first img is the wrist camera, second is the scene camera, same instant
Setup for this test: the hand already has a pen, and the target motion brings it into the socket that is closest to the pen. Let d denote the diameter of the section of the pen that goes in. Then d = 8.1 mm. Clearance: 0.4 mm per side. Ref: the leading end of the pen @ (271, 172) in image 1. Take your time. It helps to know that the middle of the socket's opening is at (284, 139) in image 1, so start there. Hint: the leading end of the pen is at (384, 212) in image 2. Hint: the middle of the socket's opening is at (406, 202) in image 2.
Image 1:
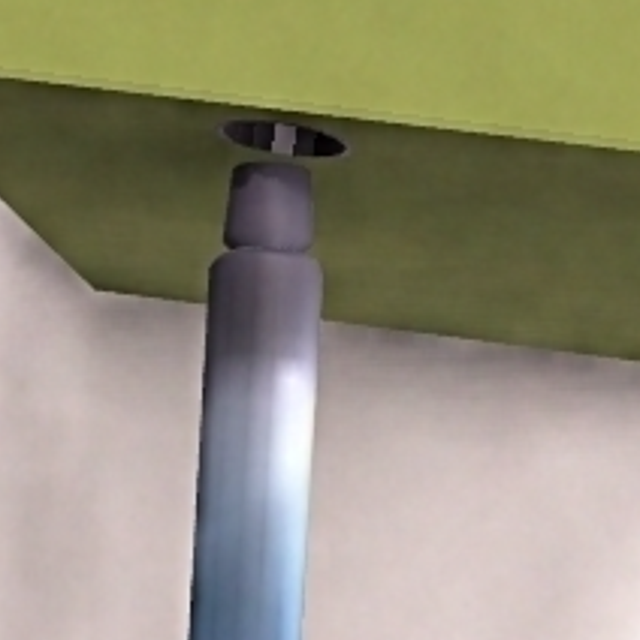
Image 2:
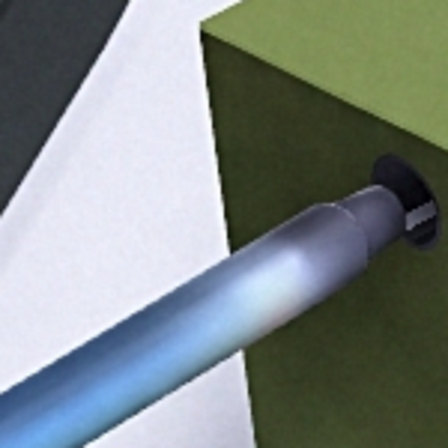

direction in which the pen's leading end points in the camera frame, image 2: [0.66, -0.41, 0.63]
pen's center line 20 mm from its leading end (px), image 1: (255, 455)
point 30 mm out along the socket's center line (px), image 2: (164, 335)
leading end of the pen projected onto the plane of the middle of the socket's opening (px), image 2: (402, 202)
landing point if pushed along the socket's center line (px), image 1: (277, 139)
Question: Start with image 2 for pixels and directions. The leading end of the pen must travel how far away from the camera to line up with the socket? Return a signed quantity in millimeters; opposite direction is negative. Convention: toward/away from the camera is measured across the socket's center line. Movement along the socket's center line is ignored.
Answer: -0.6
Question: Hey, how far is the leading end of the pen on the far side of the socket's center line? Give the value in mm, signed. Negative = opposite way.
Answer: 0.6
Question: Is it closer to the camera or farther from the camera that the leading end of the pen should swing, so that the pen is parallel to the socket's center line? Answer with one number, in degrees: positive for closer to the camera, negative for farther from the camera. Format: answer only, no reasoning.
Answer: 7
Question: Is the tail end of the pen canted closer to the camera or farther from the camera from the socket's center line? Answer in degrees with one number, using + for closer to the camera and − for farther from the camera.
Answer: 7
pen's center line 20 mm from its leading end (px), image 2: (240, 299)
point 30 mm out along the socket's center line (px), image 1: (214, 562)
